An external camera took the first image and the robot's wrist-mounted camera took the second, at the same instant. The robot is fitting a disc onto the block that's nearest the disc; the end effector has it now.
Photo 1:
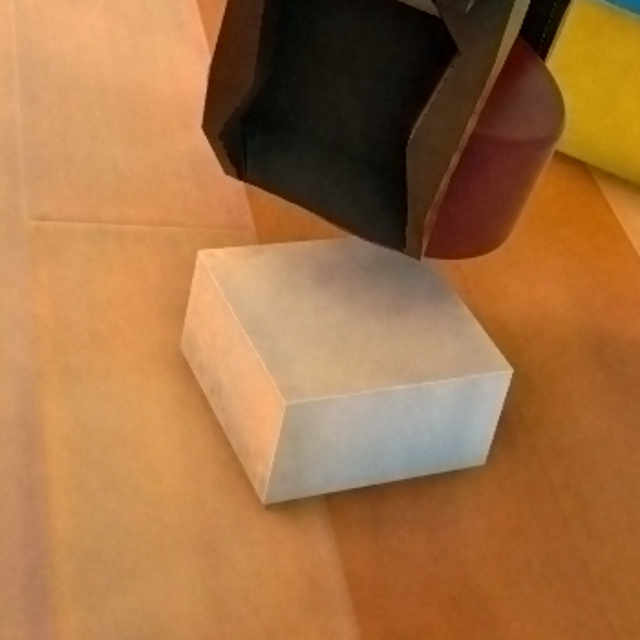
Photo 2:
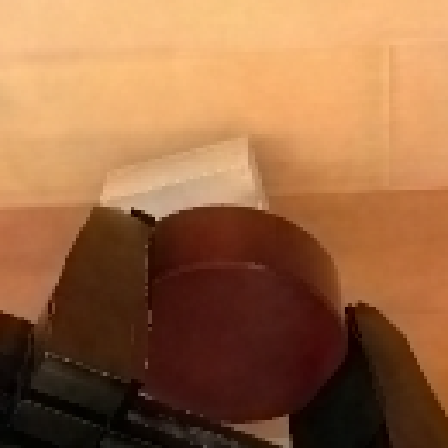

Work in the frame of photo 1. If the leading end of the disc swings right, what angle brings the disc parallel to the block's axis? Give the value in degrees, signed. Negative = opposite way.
16
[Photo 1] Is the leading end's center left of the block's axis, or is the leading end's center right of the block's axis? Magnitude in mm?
Left, 3.5 mm
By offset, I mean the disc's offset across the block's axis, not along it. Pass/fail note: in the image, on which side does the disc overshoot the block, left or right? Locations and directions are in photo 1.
Left
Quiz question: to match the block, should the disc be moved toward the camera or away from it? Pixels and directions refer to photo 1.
Toward it
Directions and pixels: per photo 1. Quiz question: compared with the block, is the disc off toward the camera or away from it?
Away from it
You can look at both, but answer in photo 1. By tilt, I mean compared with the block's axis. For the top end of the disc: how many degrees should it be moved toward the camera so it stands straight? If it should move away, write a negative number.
+2°
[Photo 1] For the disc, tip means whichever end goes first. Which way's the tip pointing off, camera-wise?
Toward the camera.
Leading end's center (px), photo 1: (362,149)
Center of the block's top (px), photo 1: (354,309)
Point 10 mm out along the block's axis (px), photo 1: (371,240)
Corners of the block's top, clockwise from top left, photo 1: (195,248), (412,230), (517,370), (284,404)
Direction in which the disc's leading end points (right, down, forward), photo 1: [-0.52, 0.77, 0.37]
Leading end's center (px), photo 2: (228,287)
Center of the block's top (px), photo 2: (195,249)
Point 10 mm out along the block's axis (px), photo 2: (193,273)
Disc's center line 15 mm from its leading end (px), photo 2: (223,348)
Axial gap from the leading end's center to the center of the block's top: 18.4 mm
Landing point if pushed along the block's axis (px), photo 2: (229,241)
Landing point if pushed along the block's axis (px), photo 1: (332,275)
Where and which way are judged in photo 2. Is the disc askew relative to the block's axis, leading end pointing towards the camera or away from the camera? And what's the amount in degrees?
Towards, 16°
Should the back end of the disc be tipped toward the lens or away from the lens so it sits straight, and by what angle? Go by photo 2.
Toward the lens, 16°
